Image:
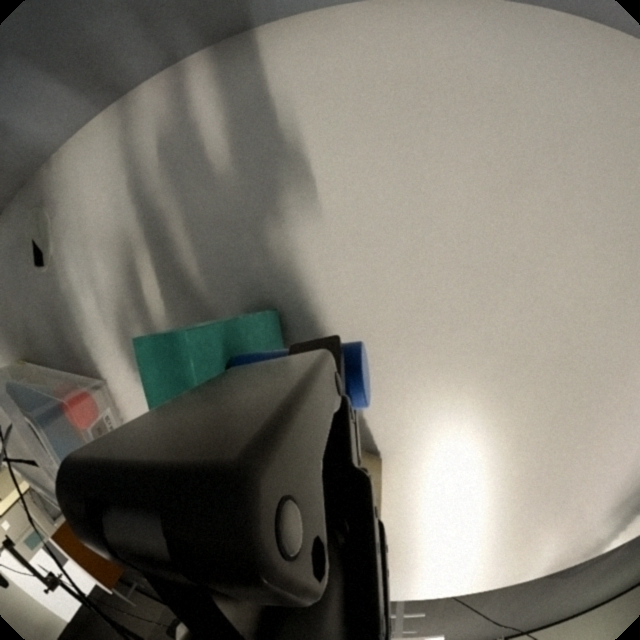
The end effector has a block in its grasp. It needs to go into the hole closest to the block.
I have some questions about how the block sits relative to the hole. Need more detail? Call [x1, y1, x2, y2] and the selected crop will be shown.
[170, 250, 410, 490]
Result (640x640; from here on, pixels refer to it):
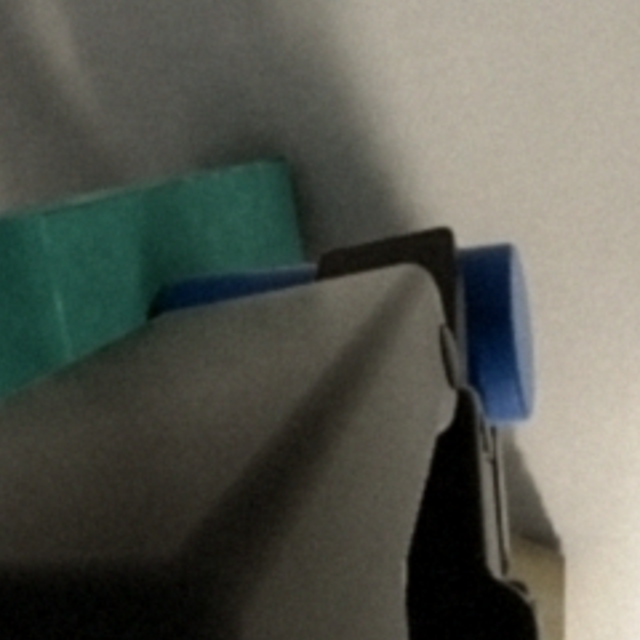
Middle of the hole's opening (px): [187, 357]
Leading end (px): [194, 356]
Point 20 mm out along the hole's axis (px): [284, 352]
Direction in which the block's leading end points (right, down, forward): [-0.96, 0.13, 0.24]
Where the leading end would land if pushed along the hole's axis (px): [181, 357]

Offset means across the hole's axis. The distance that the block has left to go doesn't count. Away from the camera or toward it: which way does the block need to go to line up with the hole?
away

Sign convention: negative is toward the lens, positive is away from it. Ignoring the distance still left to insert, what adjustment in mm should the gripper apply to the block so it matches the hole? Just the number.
2.2
